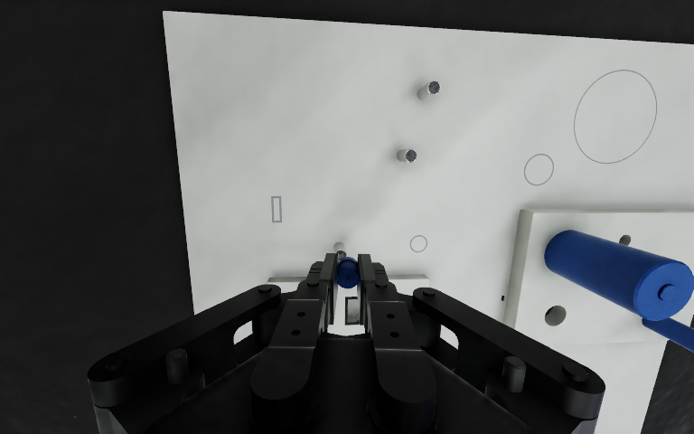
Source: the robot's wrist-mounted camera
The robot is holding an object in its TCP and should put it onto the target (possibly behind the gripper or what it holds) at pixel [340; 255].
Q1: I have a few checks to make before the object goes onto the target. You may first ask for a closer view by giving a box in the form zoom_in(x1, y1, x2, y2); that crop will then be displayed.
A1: zoom_in(300, 220, 400, 320)
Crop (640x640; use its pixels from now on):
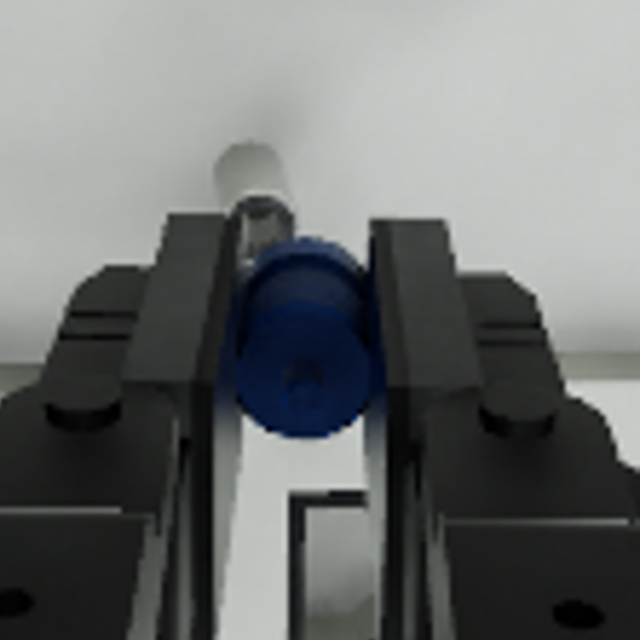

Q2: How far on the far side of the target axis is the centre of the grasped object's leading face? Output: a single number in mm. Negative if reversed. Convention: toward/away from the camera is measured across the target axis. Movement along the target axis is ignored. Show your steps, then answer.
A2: Leading end at (306, 299), target at (260, 227)
Gap along the axis ≈ 18.4 mm
Pushed straight on, it lands at (288, 229)
Its miss has a component of 8.3 px farther from the camera
Scale that way ≈ 9.37 px/mm
Offset = 8.3 / 9.37 = 0.9 mm
=> 0.9

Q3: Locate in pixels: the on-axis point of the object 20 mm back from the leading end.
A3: (303, 395)

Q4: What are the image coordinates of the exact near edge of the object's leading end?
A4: (291, 236)

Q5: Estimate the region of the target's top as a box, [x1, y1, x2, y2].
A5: [220, 189, 300, 265]

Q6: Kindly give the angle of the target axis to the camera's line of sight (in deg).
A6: 20°

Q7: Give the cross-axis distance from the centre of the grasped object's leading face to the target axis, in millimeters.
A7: 2.8 mm
